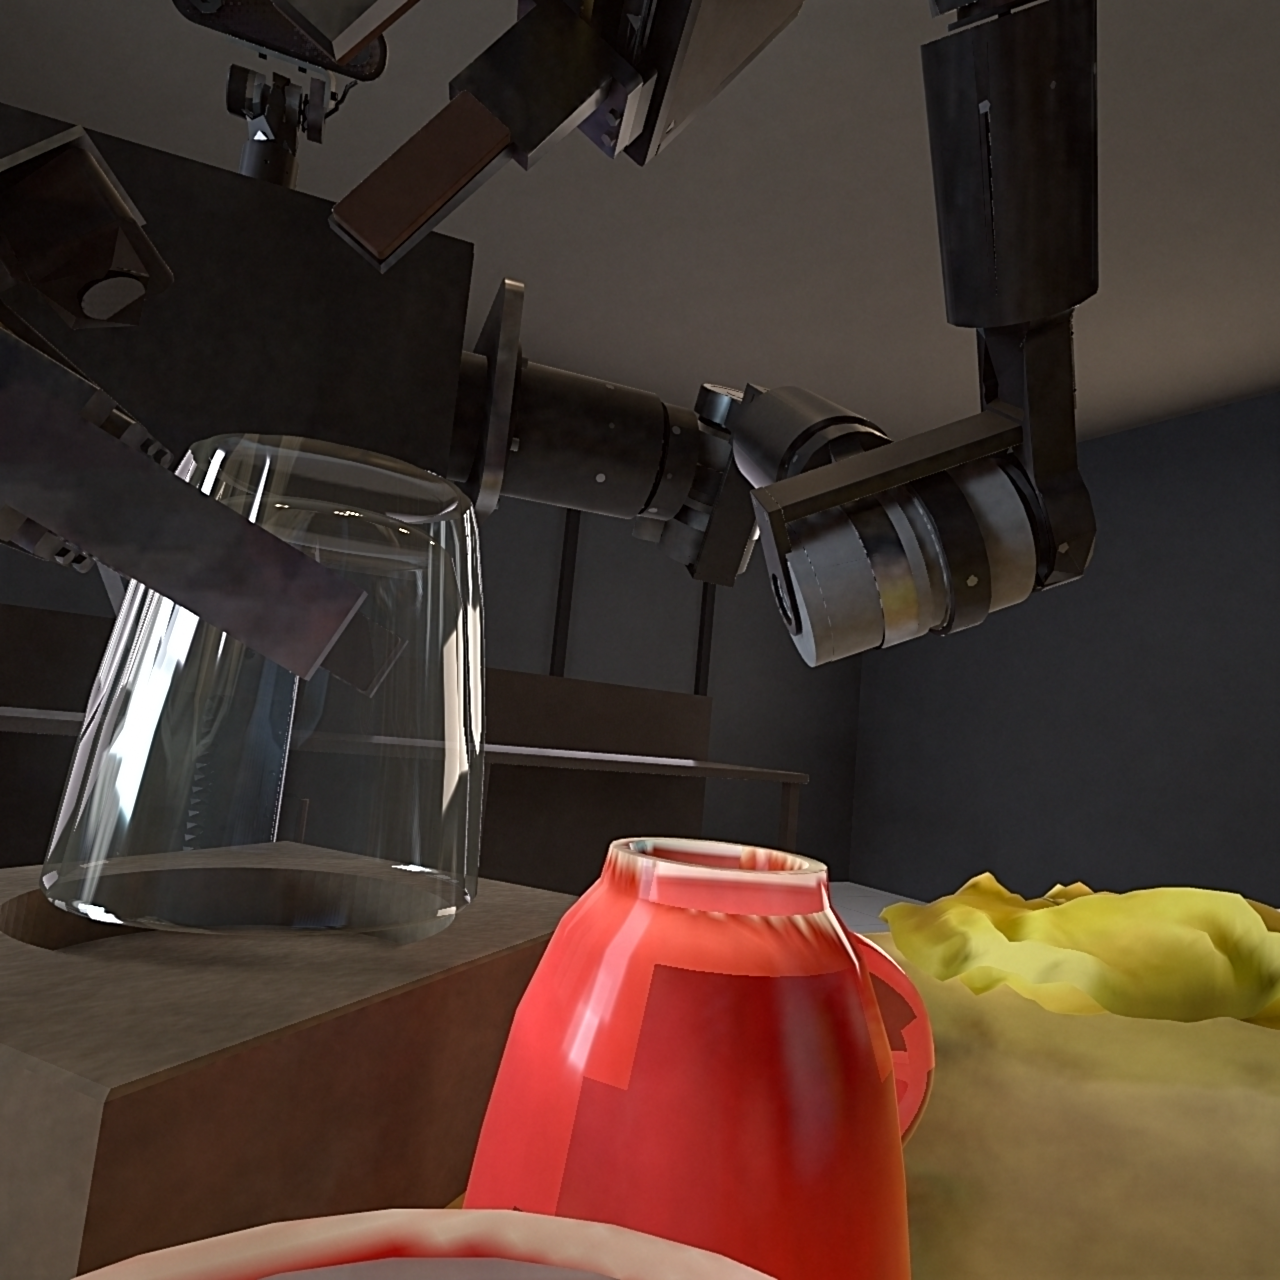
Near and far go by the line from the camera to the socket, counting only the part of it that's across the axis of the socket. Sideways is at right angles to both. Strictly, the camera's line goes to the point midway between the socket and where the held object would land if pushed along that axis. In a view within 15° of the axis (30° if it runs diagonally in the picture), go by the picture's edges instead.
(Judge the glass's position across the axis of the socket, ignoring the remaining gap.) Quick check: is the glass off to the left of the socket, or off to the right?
It's off to the right.
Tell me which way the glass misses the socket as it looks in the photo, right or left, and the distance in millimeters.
Right, 5 millimeters
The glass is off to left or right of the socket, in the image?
Right
